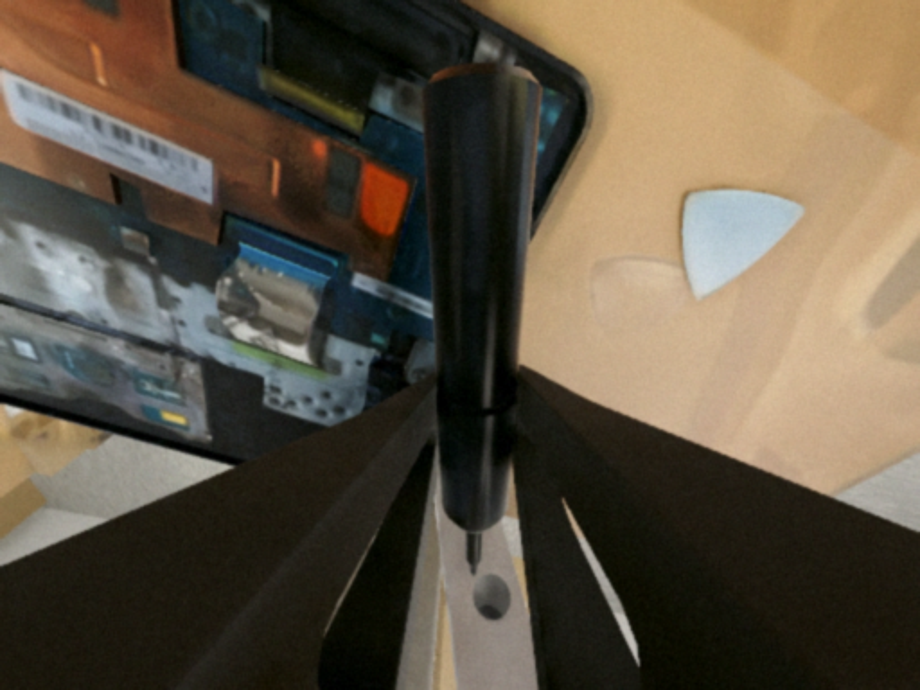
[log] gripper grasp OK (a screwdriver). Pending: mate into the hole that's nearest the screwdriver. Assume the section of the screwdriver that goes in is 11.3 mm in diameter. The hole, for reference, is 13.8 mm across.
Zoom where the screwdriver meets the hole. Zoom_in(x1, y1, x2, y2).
zoom_in(350, 470, 550, 670)
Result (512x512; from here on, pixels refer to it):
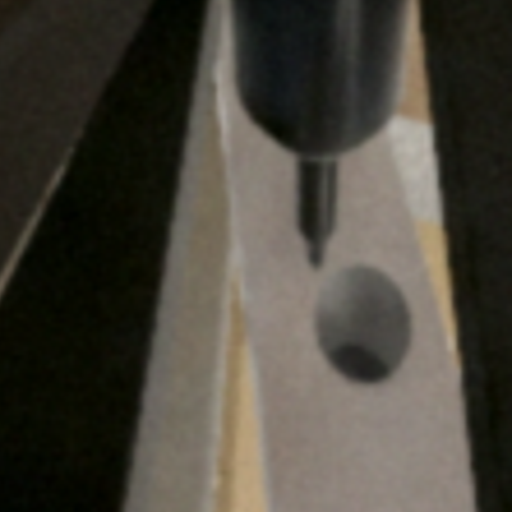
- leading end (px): (316, 267)
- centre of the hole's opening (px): (362, 320)
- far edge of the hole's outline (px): (365, 265)
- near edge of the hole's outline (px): (359, 382)
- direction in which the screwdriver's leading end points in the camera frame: [0.01, 0.90, 0.44]
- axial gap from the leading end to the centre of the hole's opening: 16.9 mm

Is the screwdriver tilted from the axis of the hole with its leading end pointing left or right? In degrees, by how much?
right, 1°

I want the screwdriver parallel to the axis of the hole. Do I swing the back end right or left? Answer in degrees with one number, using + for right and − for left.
1

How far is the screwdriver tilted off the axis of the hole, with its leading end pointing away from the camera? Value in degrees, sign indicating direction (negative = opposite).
-7

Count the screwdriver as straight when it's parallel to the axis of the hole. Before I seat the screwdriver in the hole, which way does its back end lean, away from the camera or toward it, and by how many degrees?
Away from the camera, by 7 degrees.
